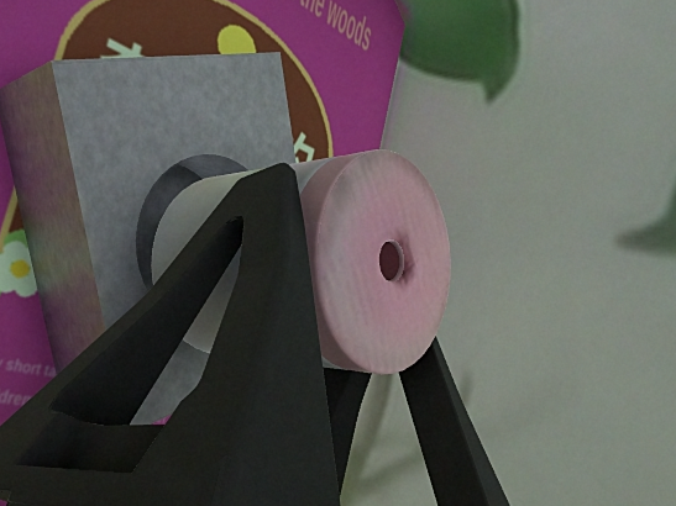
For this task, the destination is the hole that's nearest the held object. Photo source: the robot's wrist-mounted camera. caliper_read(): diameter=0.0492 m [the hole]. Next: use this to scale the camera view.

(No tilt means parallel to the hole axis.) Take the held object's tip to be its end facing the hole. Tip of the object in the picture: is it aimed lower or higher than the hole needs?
lower
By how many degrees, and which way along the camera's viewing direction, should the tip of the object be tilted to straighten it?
2° away from the camera
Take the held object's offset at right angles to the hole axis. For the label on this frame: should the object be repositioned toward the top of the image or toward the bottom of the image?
Top
